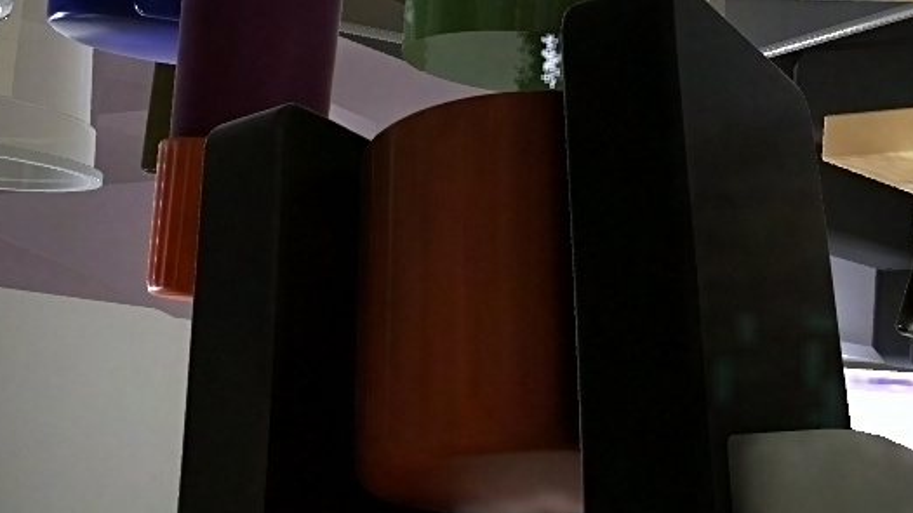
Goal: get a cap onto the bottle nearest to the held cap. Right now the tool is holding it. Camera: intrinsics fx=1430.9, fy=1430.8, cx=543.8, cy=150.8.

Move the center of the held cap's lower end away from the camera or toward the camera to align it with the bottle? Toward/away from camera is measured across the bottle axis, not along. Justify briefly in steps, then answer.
Leading end at (536, 165), bottle at (551, 69)
Gap along the axis ≈ 6.4 mm
Pushed straight on, it lands at (543, 74)
Its miss has a component of 4.8 px away from the camera
Scale that way ≈ 3.16 px/mm
Offset = 4.8 / 3.16 = 1.5 mm
Answer: Toward

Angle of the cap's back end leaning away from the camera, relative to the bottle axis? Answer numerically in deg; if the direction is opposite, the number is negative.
-15

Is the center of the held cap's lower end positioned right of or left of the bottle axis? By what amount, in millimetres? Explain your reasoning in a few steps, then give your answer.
Leading end at (536, 165), bottle at (551, 69)
Gap along the axis ≈ 6.4 mm
Pushed straight on, it lands at (543, 74)
Its miss has a component of 7.5 px left
Scale that way ≈ 14.58 px/mm
Offset = 7.5 / 14.58 = 0.5 mm
Answer: 0.5 mm left

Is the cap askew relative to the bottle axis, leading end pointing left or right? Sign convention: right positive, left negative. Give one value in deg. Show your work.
Leading end at (536, 165)
20 mm back along its center line: (543, 457)
If it were straight, that would be at (511, 463)
The difference has a component of 30.8 px right
At about 15.54 px/mm, that's 30.8 / 15.54 = 2.0 mm
Its back end leans asin(2.0 / 20) = 6° that way, so its leading end points left
Answer: -6

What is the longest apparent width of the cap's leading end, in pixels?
352

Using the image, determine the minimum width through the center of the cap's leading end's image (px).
143

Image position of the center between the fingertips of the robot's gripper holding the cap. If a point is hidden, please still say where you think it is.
(509, 109)

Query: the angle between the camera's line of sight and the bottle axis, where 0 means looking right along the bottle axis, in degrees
77

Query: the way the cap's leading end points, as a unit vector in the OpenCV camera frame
[-0.03, -0.91, 0.41]
